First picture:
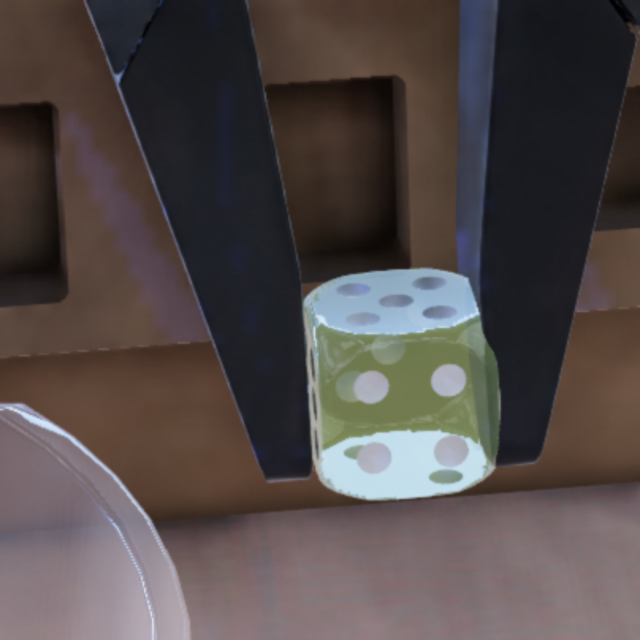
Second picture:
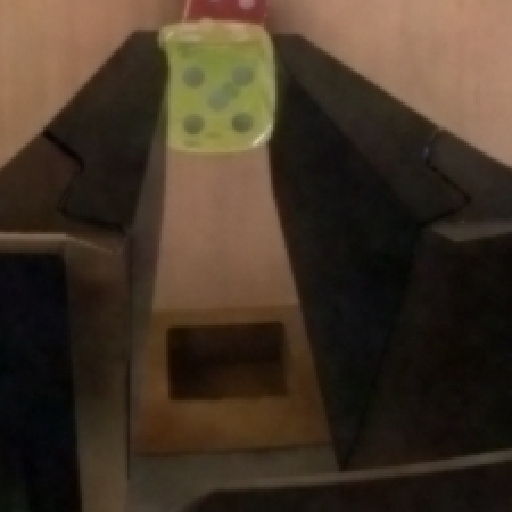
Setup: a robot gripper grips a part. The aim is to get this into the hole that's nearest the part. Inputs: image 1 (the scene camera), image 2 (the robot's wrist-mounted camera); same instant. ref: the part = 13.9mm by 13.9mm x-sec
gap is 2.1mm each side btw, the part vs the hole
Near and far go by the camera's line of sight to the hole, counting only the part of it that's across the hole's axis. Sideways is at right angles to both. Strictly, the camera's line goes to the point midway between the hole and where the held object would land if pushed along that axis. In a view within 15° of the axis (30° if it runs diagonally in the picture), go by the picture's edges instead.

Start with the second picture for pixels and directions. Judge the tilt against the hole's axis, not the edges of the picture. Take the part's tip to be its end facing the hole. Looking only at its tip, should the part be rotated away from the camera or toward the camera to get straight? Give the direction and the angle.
Away from the camera, 3°

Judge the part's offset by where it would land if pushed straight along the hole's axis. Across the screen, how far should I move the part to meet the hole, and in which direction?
2.3 mm to the right

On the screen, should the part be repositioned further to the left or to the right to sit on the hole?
It should be repositioned further to the right.

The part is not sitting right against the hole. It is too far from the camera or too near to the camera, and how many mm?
Too far from the camera, by 2.5 mm.
